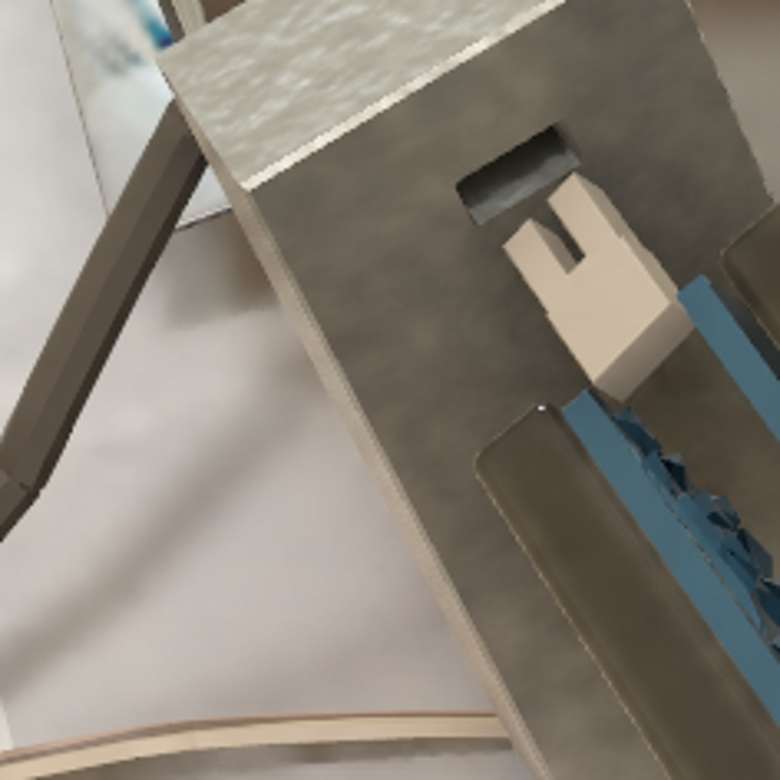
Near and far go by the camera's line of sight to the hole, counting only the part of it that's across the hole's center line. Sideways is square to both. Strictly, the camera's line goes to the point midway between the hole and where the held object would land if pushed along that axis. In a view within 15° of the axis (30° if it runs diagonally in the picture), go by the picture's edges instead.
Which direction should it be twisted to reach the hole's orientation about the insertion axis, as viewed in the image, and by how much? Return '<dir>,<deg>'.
clockwise,22.4
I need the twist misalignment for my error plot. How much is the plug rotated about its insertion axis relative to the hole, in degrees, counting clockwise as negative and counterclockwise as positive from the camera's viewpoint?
22.4°
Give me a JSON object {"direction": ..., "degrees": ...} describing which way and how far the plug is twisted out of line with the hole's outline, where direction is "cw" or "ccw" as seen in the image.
{"direction": "ccw", "degrees": 22.4}
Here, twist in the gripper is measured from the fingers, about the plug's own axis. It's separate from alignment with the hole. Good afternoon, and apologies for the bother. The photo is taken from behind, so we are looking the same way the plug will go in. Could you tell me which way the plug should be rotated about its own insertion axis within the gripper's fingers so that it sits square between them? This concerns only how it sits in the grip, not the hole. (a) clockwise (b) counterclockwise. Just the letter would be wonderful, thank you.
a
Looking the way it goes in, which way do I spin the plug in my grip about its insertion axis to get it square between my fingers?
Clockwise
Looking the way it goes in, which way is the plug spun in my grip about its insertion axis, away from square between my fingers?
Counterclockwise
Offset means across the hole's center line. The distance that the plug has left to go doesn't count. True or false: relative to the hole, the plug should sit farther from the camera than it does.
False
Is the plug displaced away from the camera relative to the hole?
Yes
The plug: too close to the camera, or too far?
Too far
